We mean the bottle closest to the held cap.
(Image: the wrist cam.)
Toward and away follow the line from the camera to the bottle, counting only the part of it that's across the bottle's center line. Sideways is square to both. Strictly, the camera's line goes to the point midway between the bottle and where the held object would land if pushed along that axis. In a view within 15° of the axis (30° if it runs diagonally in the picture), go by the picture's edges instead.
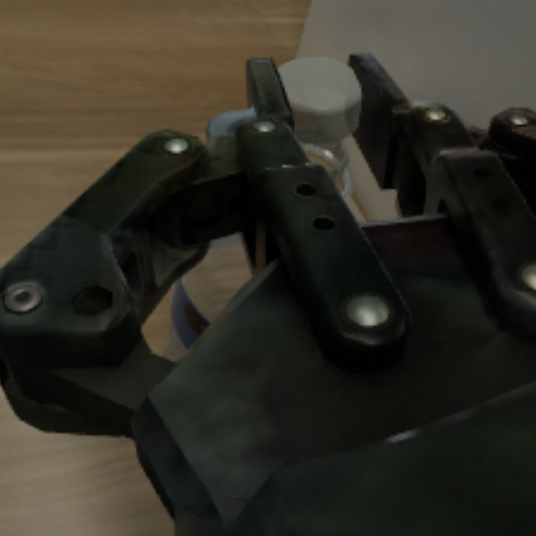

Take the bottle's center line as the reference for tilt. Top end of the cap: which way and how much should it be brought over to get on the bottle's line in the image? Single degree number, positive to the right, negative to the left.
10.4°
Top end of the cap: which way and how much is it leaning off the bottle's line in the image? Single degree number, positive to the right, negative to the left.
-10.4°
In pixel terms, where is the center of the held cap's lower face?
[314, 114]
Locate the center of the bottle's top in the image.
[317, 147]
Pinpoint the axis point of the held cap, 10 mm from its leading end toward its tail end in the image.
[316, 84]
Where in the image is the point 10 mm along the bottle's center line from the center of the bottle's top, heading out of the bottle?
[326, 121]
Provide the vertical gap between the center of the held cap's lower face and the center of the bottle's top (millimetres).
12.1 mm
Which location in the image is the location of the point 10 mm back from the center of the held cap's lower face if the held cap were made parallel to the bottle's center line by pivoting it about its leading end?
[323, 86]
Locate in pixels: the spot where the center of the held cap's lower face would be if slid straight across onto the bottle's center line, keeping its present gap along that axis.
[328, 116]
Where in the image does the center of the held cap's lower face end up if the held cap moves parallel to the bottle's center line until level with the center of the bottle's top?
[303, 145]
